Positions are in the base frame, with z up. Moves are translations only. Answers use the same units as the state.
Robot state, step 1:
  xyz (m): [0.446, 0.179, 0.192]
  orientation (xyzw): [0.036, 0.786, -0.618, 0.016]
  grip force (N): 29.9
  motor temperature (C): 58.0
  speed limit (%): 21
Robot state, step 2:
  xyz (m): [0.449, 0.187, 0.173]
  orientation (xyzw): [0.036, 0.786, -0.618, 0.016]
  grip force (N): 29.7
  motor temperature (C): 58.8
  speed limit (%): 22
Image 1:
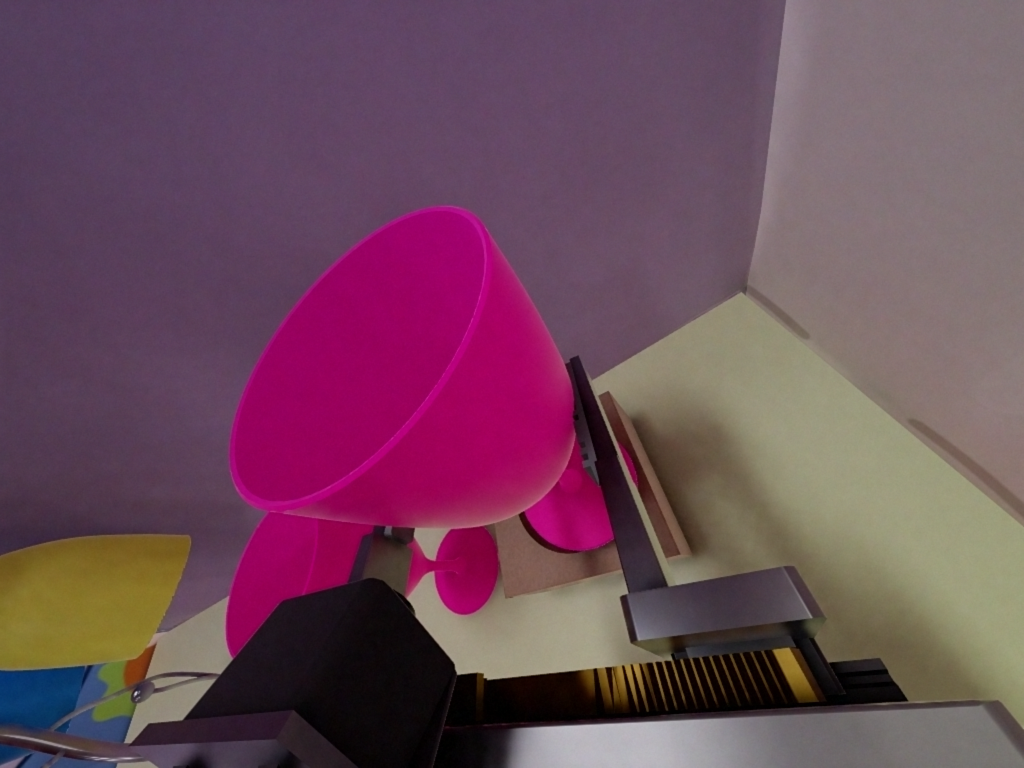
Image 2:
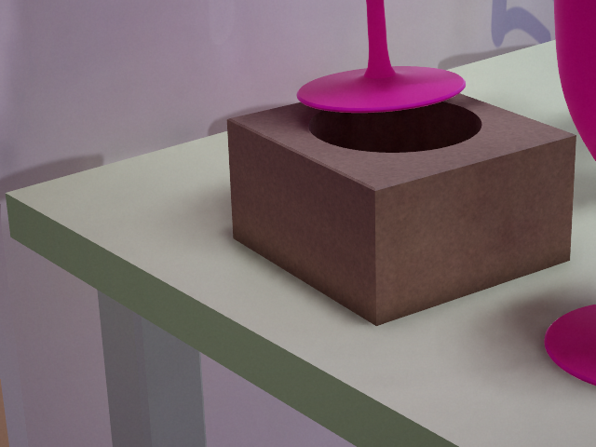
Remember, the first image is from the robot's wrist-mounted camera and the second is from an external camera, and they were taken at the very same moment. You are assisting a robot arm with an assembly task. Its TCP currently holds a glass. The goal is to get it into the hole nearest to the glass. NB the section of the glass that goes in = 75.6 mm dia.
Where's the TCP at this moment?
[0.449, 0.187, 0.173]
